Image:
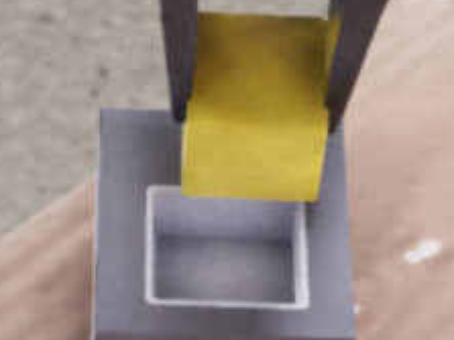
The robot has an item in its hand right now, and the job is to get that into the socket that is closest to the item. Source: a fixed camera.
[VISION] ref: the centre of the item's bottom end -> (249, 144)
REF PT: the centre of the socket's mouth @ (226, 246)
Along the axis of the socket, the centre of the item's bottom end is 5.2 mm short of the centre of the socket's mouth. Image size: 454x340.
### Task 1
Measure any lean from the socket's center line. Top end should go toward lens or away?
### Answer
away
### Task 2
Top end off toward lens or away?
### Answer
toward
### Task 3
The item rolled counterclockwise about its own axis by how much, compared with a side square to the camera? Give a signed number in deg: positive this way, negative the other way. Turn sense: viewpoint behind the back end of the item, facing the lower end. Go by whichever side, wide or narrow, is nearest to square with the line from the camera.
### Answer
5
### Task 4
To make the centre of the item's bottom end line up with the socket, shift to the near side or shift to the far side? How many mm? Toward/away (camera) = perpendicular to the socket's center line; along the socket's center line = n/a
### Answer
Near side, 21.2 mm
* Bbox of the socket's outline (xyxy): [152, 189, 302, 304]
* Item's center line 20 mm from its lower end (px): (256, 83)
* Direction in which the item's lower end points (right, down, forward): [-0.02, 0.58, 0.81]
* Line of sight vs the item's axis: 34 degrees
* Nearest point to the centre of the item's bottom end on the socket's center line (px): (227, 226)
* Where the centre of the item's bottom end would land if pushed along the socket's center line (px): (247, 164)
